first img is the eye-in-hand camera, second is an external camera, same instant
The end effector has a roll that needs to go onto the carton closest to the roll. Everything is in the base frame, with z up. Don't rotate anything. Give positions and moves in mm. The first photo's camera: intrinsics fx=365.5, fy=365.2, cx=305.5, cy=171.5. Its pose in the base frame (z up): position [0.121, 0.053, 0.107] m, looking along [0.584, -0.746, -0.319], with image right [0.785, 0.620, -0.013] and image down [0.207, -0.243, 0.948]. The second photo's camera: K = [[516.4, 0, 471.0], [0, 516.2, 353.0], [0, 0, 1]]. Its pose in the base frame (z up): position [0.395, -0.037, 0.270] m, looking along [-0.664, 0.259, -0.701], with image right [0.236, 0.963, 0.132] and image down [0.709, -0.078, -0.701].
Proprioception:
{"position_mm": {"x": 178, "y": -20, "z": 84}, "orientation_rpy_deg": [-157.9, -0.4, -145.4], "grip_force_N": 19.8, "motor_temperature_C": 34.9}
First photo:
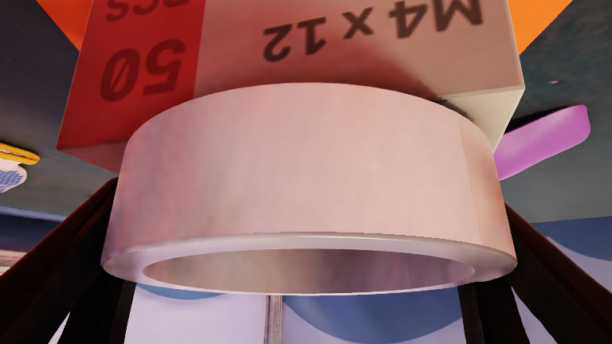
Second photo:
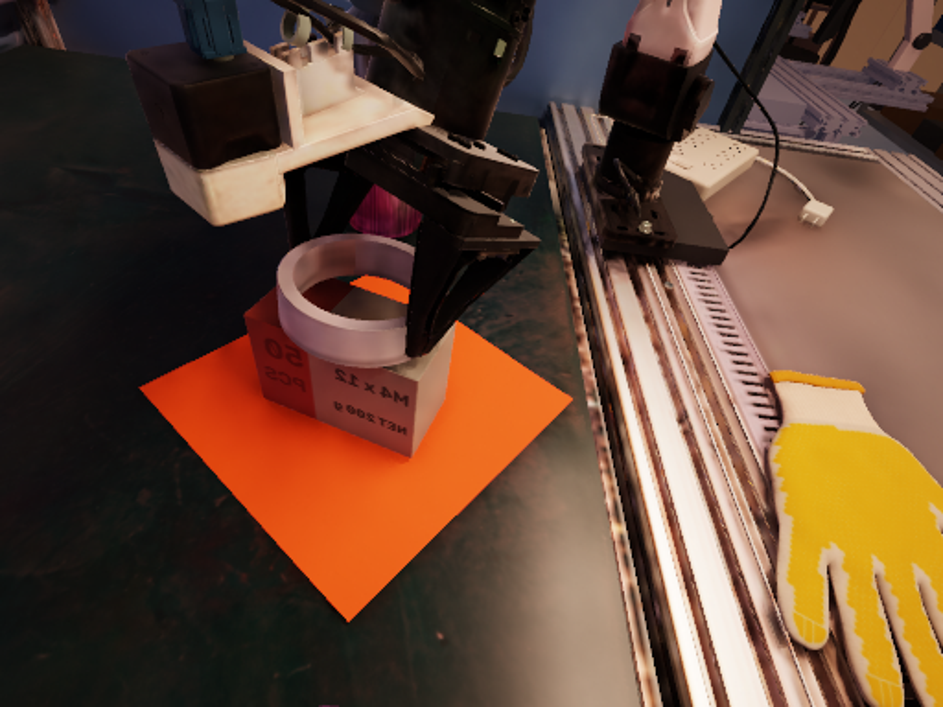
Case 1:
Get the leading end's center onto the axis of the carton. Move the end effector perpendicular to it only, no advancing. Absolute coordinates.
{"x": 175, "y": -25, "z": 84}
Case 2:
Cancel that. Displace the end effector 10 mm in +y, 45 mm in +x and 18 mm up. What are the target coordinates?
{"x": 223, "y": -10, "z": 102}
